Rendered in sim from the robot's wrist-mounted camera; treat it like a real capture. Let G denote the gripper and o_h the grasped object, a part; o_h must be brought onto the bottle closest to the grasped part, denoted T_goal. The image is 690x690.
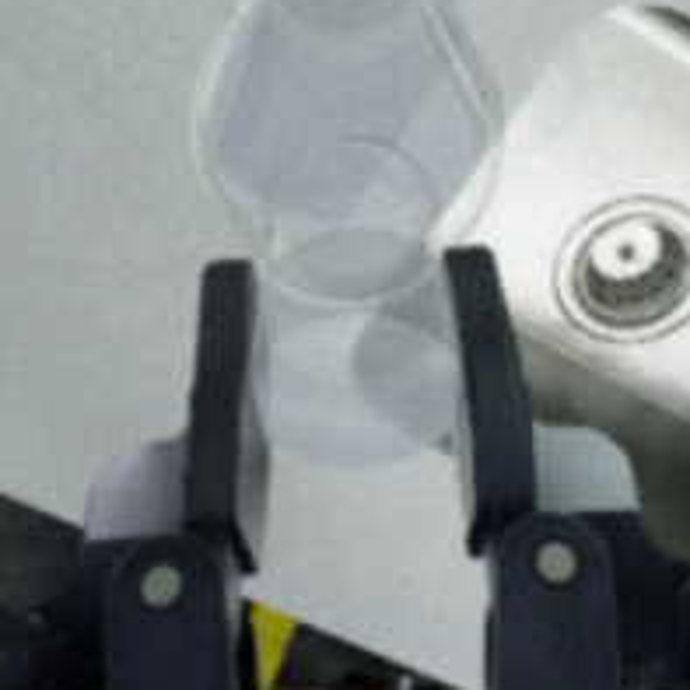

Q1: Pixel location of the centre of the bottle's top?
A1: [349, 221]
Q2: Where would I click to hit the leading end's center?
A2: [354, 308]
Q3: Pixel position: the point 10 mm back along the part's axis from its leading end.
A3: [356, 356]
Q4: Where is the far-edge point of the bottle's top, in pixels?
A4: [351, 302]
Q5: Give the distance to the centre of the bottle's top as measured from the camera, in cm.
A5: 16.3 cm
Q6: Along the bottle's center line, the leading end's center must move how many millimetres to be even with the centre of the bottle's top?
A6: 29.8 mm
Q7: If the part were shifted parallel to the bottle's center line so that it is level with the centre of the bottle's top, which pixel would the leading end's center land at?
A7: [352, 222]
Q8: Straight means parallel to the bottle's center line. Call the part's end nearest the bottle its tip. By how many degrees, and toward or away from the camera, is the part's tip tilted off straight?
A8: 10.8 degrees, toward the camera.
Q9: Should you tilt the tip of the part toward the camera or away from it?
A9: away
